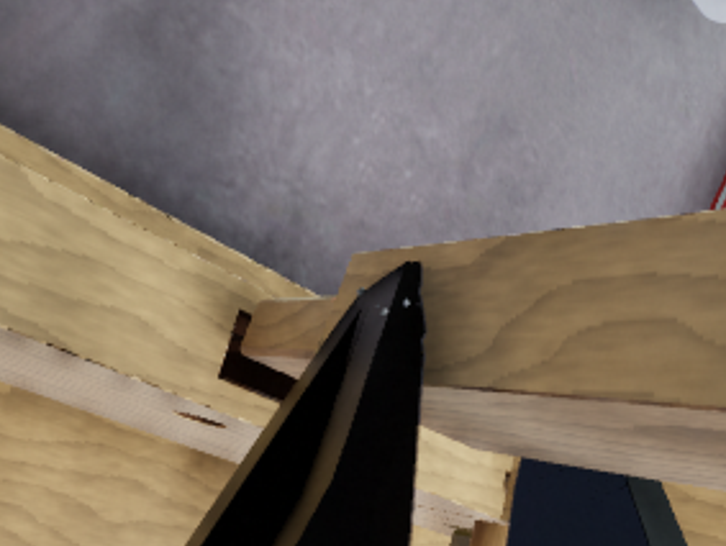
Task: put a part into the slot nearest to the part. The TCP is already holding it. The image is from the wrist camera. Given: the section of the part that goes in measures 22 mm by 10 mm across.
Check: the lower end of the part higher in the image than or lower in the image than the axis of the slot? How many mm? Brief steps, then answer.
Leading end at [301, 349], slot at [279, 365]
Gap along the axis ≈ 5.8 mm
Pushed straight in, it lands at [279, 348]
Its miss has a component of 17.7 px up in the image
Scale that way ≈ 5.8 px/mm
Offset = 17.7 / 5.8 = 3.1 mm
Answer: 3.1 mm higher
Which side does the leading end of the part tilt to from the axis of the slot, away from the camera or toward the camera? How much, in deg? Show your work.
Leading end at [301, 349]
50 mm back along its center line: [472, 356]
If it were straight, that would be at [546, 362]
The difference has a component of 61.3 px toward the camera
At about 4.32 px/mm, that's 61.3 / 4.32 = 14.2 mm
Its tail end leans asin(14.2 / 50) = 16° that way, so its leading end points away from the camera
Answer: 16° away
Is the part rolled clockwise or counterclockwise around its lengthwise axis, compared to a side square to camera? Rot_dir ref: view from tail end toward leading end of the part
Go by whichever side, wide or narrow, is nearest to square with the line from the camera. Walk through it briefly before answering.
Across its leading end, its midline runs from [291, 377] to [312, 322]
Square to the camera, that would run from [300, 379] to [303, 320]
So it's rolled about 20° clockwise
Answer: Clockwise
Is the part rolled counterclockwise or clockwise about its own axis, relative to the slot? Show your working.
Across its leading end, its midline runs from [291, 377] to [312, 322]
Matched to the slot, that would run from [292, 377] to [311, 321]
So it's rolled about 2° clockwise
Answer: Clockwise
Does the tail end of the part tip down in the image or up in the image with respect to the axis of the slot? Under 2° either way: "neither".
neither
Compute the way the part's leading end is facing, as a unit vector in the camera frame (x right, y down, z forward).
[-0.55, 0.09, 0.83]
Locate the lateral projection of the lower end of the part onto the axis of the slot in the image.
[302, 367]
